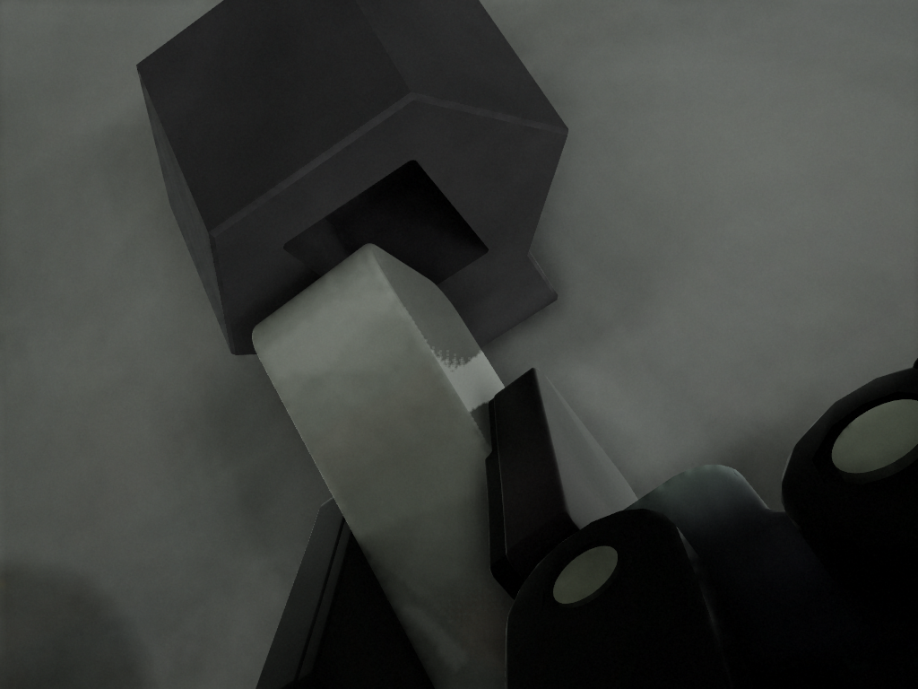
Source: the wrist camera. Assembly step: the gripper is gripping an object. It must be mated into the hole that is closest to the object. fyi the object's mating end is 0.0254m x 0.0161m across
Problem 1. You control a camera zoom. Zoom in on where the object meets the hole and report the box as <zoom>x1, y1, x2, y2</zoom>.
<zoom>20, 110, 580, 670</zoom>
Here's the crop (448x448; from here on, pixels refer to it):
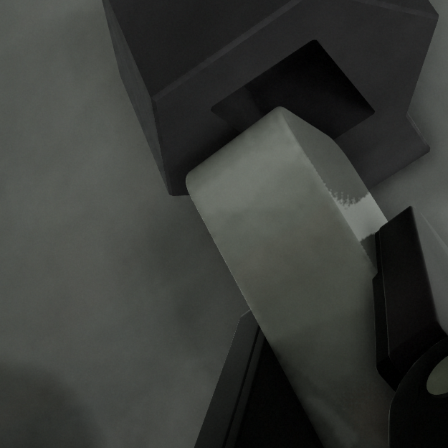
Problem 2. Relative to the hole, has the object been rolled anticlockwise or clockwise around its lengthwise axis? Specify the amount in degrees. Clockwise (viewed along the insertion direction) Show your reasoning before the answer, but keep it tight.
Across its leading end, its midline runs from [221, 183] to [307, 119]
Matched to the hole, that would run from [219, 183] to [308, 120]
So it's rolled about 3° anticlockwise
Final answer: anticlockwise, 3°
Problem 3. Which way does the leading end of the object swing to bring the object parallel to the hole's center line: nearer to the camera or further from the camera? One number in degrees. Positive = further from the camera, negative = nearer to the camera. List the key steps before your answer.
If it were straight, the object would be seen about 60° from end-on
It's seen about 65° from end-on
Its back end leans 65 - 60 = 5° further from the camera, so its leading end points nearer to the camera
Final answer: 5
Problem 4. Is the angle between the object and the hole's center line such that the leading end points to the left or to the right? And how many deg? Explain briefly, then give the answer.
Leading end at [263, 152]
30 mm back along its center line: [368, 332]
If it were straight, that would be at [354, 335]
The difference has a component of 13.3 px to the right
At about 7.71 px/mm, that's 13.3 / 7.71 = 1.7 mm
Its back end leans asin(1.7 / 30) = 3° that way, so its leading end points to the left
Final answer: left, 3°
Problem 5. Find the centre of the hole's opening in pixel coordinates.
[300, 111]
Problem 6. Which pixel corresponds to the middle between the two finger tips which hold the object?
[368, 301]
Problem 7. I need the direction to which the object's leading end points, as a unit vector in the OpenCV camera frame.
[-0.50, -0.81, 0.32]
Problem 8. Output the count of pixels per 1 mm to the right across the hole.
6.7
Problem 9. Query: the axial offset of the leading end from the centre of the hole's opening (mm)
3.4 mm
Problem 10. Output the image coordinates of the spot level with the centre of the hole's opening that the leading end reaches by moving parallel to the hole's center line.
[254, 134]
